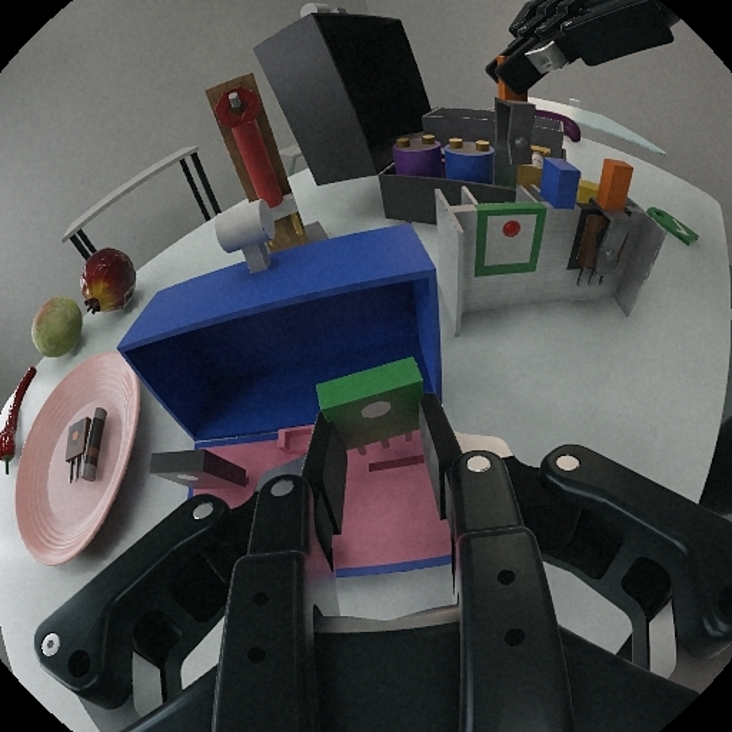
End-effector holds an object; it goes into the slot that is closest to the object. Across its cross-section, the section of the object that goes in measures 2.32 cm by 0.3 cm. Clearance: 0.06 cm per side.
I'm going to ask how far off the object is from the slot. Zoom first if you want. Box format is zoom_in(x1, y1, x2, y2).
zoom_in(310, 340, 460, 490)
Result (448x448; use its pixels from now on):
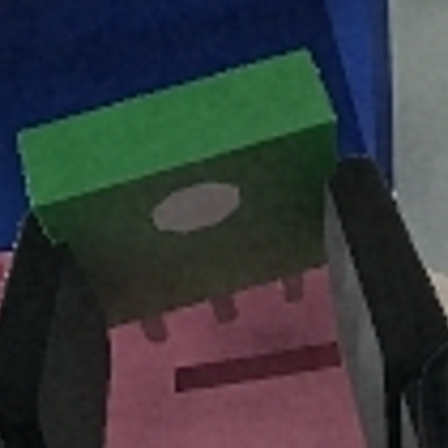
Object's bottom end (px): (227, 320)
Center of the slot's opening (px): (257, 367)
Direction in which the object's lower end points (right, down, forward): [0.15, 0.56, 0.81]
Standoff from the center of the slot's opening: 6.8 mm
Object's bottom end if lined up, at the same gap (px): (252, 352)
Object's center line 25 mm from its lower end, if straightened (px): (203, 245)
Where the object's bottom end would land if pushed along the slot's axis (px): (232, 337)

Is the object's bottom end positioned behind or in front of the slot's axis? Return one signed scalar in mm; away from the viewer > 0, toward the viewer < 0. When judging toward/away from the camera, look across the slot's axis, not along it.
5.9

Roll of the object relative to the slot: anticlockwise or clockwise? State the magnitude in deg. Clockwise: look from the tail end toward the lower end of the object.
8° anticlockwise

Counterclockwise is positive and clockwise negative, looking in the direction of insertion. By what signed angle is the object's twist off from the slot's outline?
+8°

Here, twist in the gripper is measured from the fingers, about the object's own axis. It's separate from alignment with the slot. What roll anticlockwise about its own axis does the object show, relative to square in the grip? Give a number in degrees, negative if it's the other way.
9

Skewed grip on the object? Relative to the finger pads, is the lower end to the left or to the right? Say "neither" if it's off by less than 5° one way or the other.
neither
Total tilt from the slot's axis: 2°
